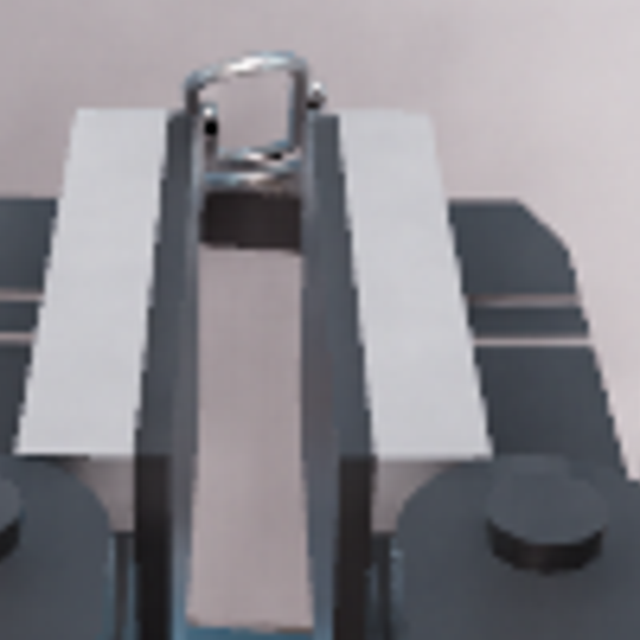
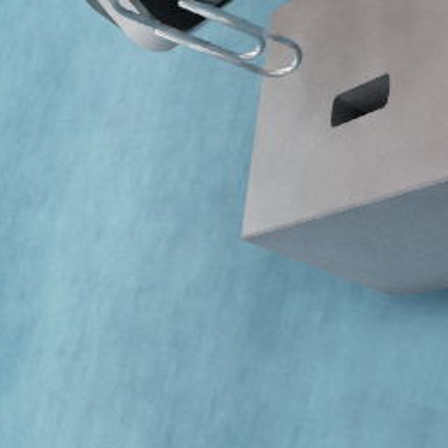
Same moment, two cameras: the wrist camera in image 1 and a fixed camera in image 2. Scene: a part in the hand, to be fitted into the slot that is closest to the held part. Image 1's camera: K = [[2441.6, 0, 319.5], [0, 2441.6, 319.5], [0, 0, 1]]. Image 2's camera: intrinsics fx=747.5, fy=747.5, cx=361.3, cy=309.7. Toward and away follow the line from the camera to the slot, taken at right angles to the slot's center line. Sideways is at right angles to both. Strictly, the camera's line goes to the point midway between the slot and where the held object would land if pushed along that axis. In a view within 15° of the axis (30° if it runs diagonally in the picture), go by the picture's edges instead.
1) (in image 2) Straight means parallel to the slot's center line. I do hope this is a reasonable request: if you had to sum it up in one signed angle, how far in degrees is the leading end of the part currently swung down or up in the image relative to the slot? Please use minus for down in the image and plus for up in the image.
+7.7°

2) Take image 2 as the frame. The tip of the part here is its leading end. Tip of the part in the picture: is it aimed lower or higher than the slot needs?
higher

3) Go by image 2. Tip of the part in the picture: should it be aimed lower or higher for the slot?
lower

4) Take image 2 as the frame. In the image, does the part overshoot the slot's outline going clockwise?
No.

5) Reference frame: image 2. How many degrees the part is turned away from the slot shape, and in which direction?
15.2° counterclockwise

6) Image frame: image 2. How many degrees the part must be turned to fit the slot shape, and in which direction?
15.2° clockwise

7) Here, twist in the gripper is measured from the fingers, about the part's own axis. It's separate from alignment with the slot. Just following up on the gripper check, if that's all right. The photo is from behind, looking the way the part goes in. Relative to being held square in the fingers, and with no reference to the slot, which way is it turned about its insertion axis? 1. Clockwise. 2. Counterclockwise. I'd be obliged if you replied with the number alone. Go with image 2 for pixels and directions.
2
